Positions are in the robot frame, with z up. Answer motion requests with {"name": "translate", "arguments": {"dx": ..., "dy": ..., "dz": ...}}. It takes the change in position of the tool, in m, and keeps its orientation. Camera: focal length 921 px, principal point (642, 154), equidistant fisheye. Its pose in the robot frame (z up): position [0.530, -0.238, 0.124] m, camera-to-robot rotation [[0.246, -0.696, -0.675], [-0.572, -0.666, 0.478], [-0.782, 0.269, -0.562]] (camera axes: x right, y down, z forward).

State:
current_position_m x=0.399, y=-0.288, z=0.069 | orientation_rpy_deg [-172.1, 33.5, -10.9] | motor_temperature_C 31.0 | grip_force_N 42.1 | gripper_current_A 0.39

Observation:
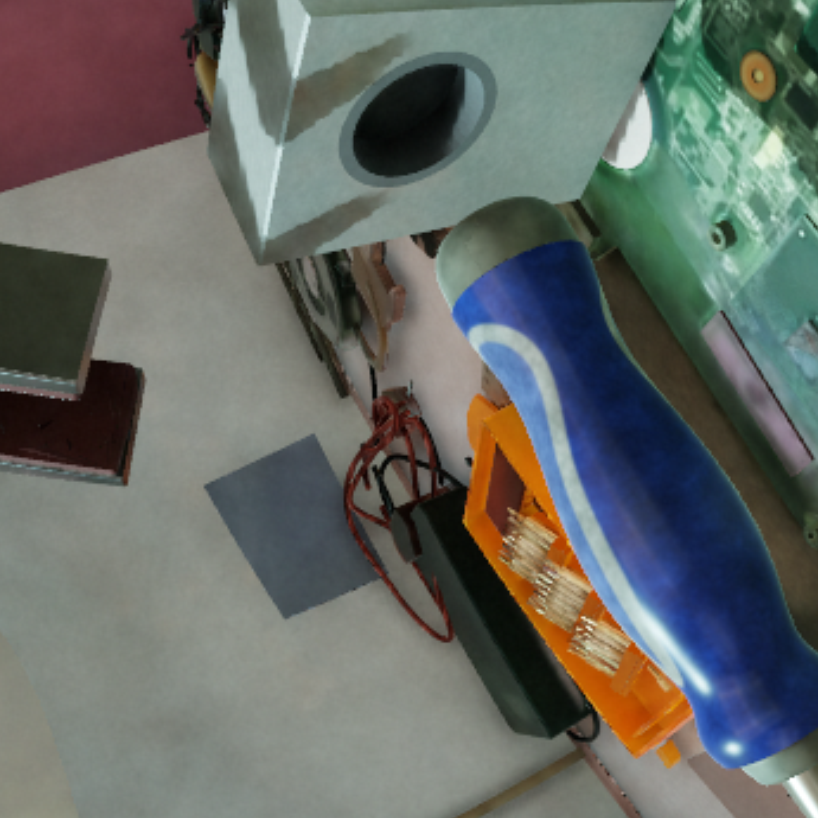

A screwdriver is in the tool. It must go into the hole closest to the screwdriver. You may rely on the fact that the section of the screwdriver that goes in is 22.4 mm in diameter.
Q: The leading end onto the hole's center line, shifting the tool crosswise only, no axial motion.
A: {"name": "translate", "arguments": {"dx": 0.000, "dy": 0.000, "dz": 0.000}}
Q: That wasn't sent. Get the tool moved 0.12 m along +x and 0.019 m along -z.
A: {"name": "translate", "arguments": {"dx": 0.120, "dy": 0.000, "dz": -0.019}}
